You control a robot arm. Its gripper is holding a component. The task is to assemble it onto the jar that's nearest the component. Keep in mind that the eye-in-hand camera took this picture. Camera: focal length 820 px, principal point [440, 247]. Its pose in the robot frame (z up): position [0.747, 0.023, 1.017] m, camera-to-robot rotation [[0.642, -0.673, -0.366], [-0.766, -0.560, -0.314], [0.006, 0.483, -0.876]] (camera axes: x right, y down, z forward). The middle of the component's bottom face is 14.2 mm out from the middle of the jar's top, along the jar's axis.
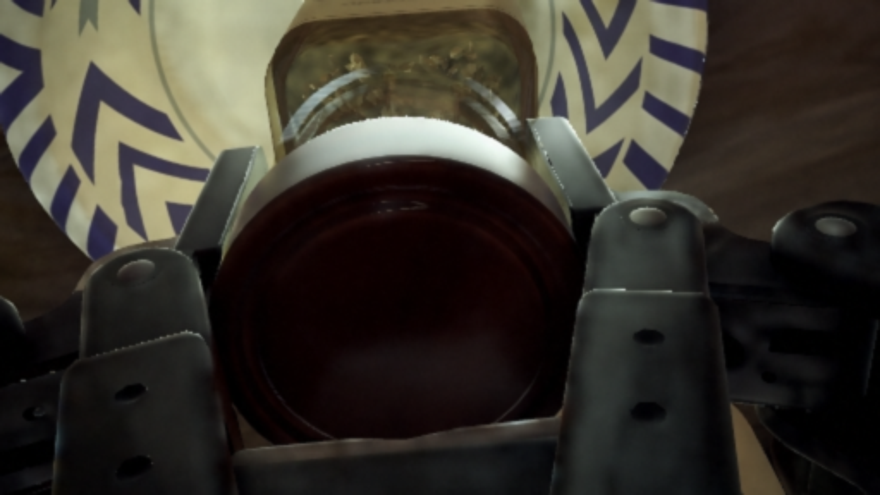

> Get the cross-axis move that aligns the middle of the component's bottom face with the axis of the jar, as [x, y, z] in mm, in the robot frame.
[-0.6, 0.0, 0.0]
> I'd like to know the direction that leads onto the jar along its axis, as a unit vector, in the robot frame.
[0.00, 0.00, -1.00]
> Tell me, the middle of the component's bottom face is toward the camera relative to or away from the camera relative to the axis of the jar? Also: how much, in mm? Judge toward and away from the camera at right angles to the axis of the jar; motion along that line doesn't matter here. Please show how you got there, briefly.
Leading end at [402, 282], jar at [403, 232]
Gap along the axis ≈ 14.2 mm
Pushed straight on, it lands at [405, 229]
Its miss has a component of 3.5 px toward the camera
Scale that way ≈ 6.4 px/mm
Offset = 3.5 / 6.4 = 0.5 mm
Answer: Toward, 0.5 mm
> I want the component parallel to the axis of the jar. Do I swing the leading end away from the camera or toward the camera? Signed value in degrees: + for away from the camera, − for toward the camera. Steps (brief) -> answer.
If it were straight, the component would be seen about 31° from end-on
It's seen about 30° from end-on
Its rear end leans 31 - 30 = 1° toward the camera, so its leading end points away from the camera
Answer: -1
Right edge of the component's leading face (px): [574, 289]
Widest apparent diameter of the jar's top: 268 px
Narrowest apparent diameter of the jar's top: 236 px
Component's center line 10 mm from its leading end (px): [404, 327]
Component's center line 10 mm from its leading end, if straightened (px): [399, 329]
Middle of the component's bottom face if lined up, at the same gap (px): [399, 286]
